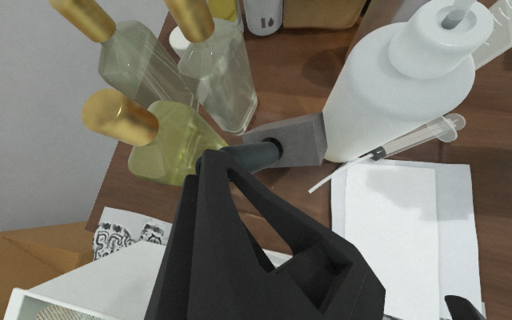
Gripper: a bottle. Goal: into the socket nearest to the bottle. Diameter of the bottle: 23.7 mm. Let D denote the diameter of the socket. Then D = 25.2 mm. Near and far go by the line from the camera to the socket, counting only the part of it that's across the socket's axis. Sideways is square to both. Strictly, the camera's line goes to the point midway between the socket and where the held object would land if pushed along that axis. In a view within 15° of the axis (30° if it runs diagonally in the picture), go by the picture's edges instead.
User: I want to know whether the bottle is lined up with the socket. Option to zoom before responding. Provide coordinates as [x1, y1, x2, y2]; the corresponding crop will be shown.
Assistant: [200, 110, 300, 210]
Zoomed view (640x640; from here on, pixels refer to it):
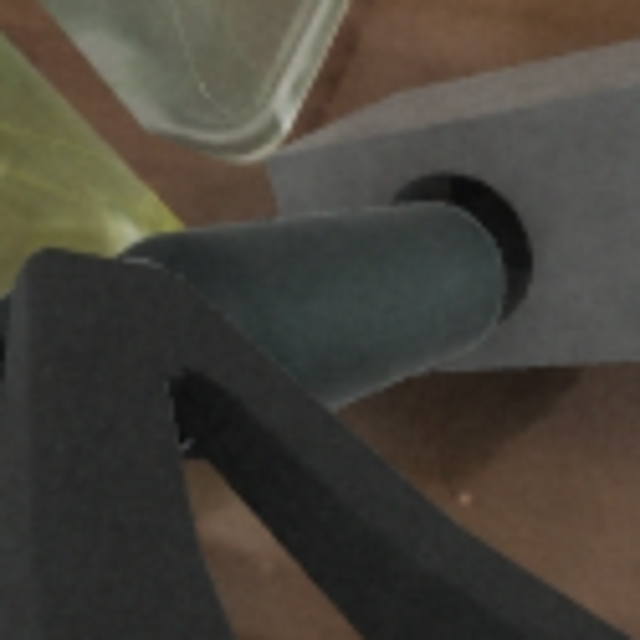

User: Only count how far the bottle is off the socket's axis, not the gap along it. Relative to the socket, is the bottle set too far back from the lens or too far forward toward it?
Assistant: Too far back from the lens, 3.7 mm.

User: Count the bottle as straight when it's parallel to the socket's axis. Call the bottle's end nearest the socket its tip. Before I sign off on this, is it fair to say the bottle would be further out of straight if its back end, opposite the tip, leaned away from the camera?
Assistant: No

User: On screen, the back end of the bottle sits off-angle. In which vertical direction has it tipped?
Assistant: Up
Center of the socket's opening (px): [453, 254]
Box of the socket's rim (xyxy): [379, 172, 532, 330]
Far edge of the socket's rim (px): [401, 299]
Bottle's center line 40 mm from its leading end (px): [293, 317]
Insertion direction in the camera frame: [0.47, -0.38, 0.79]
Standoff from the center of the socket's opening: 2.6 mm
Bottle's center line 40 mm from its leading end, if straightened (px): [299, 397]
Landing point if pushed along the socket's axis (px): [442, 273]
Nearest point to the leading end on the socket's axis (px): [446, 260]
